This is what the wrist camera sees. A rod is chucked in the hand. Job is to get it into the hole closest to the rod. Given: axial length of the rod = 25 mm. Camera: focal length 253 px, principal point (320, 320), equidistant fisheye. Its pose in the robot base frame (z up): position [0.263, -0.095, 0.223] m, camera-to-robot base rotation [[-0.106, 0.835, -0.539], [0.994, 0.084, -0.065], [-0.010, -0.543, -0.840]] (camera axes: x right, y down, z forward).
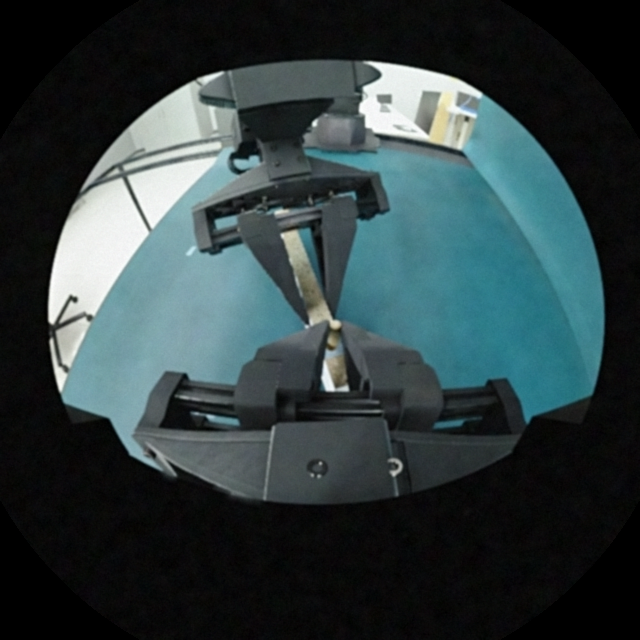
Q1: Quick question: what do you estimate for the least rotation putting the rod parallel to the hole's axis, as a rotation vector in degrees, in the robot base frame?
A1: [0, -1, 0]

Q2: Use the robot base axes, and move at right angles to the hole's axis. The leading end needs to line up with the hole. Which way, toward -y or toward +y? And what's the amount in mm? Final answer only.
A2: 1.8 mm -y

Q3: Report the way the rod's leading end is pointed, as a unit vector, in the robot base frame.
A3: [-0.01, -0.01, -1.00]

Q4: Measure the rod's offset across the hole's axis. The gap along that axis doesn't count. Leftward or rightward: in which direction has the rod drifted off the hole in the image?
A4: Rightward
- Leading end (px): (334, 342)
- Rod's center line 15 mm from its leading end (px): (335, 332)
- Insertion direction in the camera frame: [0.01, 0.54, 0.84]
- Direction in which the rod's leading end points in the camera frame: [0.00, 0.53, 0.85]
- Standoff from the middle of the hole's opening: 5.7 mm
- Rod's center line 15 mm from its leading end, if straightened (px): (334, 331)
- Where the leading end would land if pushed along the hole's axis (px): (333, 345)
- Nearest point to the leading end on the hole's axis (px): (331, 343)
